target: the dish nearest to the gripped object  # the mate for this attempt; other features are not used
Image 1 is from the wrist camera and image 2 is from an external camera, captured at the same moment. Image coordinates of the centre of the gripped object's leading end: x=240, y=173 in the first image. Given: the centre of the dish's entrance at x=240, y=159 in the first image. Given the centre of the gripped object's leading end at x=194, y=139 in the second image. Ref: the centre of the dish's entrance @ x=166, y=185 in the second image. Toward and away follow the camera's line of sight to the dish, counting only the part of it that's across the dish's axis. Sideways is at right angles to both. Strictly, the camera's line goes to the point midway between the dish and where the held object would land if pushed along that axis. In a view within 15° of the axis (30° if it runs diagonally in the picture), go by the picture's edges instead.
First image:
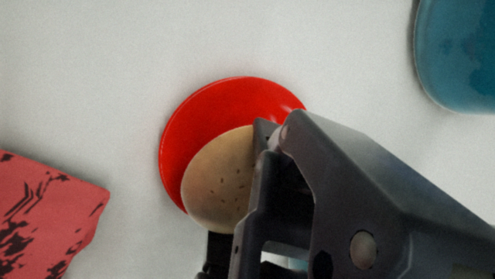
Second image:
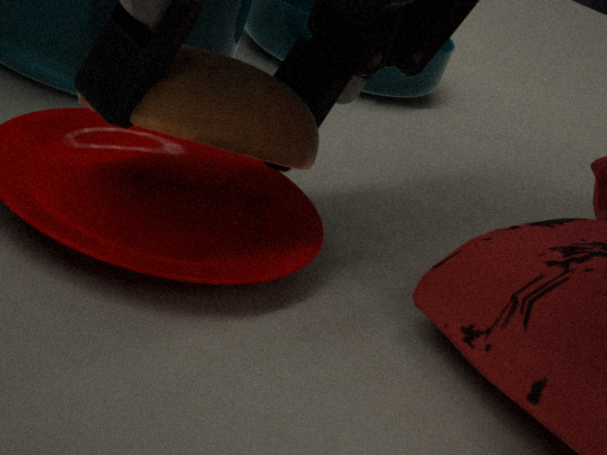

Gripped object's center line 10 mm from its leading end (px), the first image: x=247, y=186
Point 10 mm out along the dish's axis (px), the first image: x=244, y=166
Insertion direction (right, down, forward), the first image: [-0.26, -0.31, 0.92]
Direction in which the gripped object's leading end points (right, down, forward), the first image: [-0.37, -0.57, 0.73]
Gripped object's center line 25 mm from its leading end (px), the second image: x=219, y=54
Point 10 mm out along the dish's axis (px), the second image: x=175, y=155
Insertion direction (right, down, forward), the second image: [-0.30, 0.85, 0.42]
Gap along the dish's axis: 0.0164 m
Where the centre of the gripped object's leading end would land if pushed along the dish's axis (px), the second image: x=179, y=190
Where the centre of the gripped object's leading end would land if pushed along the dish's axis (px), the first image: x=234, y=162
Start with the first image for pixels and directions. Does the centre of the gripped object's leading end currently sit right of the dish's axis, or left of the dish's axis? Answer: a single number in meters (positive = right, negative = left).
-0.0040
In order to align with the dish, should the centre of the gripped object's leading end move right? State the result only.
Yes
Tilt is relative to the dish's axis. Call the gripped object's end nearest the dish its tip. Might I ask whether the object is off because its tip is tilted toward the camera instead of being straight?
Yes
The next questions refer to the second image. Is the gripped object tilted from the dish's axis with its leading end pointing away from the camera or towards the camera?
Towards
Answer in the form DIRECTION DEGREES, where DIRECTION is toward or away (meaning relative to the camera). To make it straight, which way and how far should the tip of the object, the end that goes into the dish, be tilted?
away 20
